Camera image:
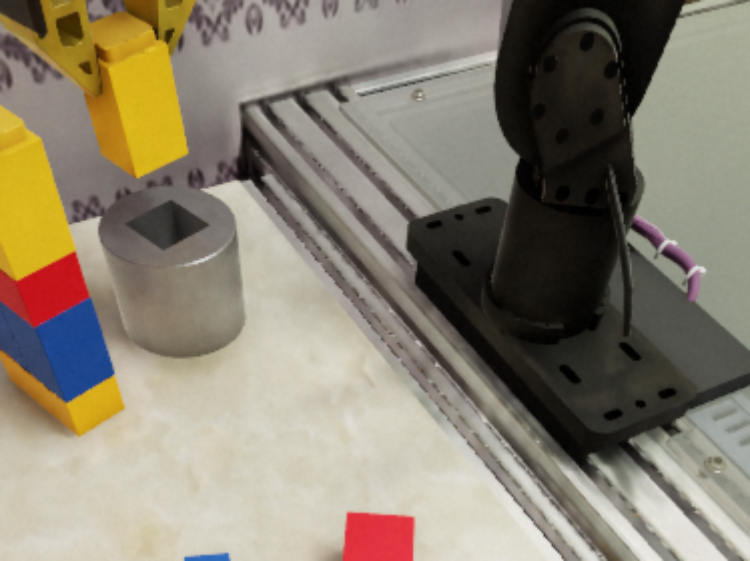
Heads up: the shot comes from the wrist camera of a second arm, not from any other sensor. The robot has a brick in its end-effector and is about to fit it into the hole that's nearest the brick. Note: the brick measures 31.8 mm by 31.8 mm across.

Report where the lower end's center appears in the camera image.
[144, 154]
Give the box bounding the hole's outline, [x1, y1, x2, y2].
[124, 199, 210, 250]
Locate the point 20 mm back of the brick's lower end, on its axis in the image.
[131, 100]
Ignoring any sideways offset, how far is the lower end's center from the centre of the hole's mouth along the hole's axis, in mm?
25.4 mm
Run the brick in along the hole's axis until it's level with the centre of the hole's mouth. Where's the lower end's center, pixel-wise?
[156, 214]
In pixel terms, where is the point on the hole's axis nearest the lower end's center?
[155, 164]
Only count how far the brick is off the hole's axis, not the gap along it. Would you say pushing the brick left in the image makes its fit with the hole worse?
Yes
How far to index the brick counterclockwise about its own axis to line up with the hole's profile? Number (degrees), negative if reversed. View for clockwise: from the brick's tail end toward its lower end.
4
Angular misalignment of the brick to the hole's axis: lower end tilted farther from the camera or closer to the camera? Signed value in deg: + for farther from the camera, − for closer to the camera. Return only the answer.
-1
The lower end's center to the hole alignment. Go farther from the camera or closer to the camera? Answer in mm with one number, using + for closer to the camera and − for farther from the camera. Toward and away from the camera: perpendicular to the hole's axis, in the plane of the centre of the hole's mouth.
10.1
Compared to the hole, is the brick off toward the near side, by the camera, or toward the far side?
Toward the far side, 10.1 mm.
